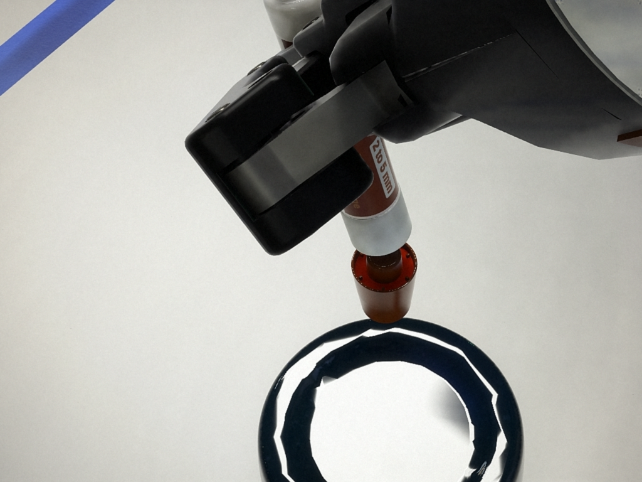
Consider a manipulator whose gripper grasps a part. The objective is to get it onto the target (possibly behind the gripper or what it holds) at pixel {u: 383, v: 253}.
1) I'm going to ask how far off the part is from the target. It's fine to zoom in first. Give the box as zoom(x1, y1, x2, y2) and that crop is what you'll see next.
zoom(320, 170, 440, 290)
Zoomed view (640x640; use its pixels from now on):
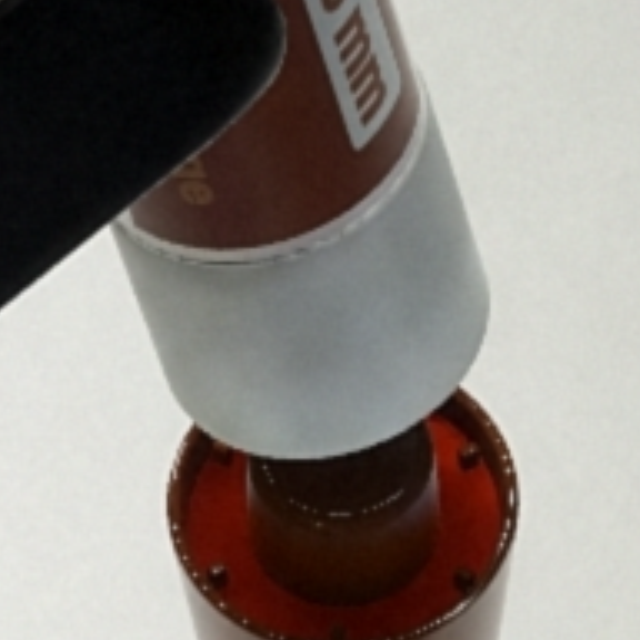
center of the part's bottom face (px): (327, 329)
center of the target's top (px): (339, 446)
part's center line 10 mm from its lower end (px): (284, 207)
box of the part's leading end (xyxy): [163, 201, 492, 461]
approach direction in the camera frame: [0.06, 0.52, 0.85]
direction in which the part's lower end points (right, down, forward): [0.25, 0.63, 0.74]
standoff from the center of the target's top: 6 mm
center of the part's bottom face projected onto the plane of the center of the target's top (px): (329, 388)
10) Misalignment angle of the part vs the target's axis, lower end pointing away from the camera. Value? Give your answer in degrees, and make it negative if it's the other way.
-9.1
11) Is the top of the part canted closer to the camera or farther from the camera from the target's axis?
farther
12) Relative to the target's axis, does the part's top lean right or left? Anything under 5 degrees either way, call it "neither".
left
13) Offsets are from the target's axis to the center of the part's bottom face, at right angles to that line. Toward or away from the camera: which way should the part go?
Toward the camera
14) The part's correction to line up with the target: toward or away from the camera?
Toward
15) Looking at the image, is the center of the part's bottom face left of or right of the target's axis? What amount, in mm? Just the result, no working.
0 mm
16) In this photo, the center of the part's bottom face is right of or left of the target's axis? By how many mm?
0 mm
